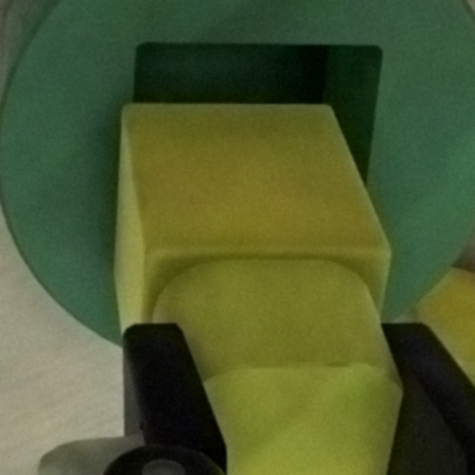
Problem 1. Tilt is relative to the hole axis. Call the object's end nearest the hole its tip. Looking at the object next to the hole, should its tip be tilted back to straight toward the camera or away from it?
Its tip should be tilted back away from the camera.

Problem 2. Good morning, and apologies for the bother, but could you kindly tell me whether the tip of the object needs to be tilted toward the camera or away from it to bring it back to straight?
Away

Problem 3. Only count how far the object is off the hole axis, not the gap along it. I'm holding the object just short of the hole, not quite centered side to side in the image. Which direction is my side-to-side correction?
Rightward.

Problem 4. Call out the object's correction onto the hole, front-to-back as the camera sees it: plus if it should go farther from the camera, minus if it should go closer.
-2.7 mm

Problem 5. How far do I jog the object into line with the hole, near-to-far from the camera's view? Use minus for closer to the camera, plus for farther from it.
-2.7 mm
